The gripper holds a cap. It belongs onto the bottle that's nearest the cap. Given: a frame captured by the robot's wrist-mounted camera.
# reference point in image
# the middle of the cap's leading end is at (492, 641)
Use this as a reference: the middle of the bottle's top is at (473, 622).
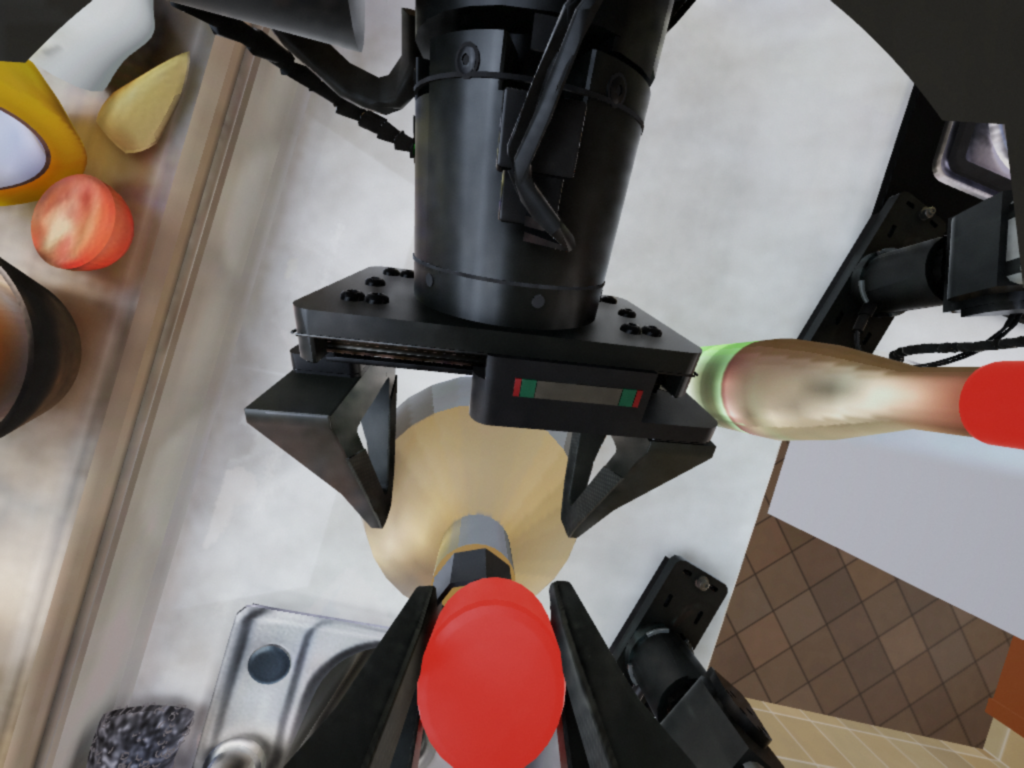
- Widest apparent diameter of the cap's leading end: 137 px
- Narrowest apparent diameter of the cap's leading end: 118 px
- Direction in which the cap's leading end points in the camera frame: [-0.04, 0.24, 0.97]
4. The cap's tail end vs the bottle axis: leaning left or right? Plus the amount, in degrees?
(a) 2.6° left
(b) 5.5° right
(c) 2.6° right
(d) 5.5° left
a
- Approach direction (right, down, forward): [-0.10, -0.04, 0.99]
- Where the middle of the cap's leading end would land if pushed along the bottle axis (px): (491, 622)
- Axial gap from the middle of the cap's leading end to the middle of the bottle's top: 6.7 mm
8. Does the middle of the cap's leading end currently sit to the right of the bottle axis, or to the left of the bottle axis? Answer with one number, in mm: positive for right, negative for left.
5.4
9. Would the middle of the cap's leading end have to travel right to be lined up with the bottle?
No
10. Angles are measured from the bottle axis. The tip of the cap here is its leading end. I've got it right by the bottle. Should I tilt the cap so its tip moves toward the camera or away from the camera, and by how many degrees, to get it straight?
Tip toward the camera, 16.1°
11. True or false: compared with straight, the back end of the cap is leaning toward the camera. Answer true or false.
true
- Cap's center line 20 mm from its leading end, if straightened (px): (496, 718)
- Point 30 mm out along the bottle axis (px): (470, 735)
